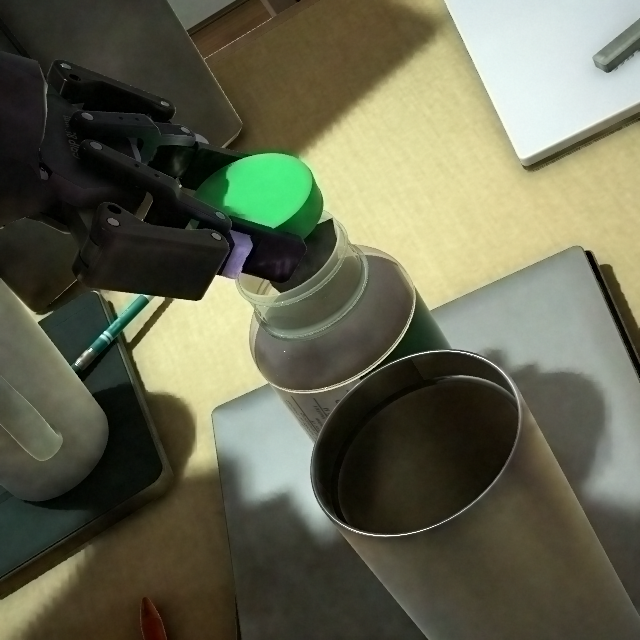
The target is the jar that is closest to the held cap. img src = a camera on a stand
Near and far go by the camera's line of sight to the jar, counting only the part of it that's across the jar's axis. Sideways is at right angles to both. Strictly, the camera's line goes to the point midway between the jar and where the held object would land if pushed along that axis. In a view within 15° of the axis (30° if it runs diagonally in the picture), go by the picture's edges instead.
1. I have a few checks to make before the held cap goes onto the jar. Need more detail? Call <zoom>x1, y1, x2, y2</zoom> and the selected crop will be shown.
<zoom>90, 80, 360, 350</zoom>
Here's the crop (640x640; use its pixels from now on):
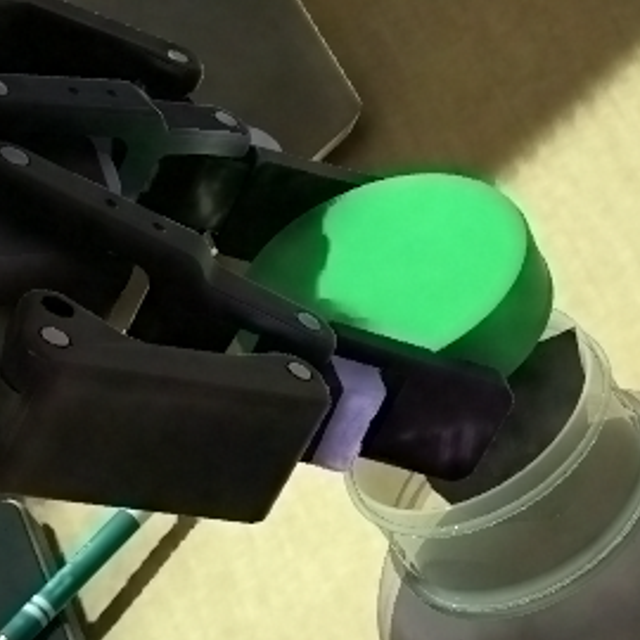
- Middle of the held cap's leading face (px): (401, 327)
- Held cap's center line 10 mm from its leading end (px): (384, 287)
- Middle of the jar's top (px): (464, 405)
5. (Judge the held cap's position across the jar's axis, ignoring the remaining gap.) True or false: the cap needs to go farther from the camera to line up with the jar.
False
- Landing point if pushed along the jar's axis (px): (417, 351)
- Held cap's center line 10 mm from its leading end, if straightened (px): (377, 291)
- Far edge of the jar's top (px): (417, 335)
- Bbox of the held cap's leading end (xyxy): [251, 222, 552, 437]
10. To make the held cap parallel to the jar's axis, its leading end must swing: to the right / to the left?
Right
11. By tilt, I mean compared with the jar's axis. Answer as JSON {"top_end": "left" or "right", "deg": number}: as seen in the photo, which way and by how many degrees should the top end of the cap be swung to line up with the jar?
{"top_end": "left", "deg": 9.2}
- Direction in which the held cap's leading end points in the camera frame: [0.28, 0.70, 0.66]
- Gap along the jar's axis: 6.7 mm
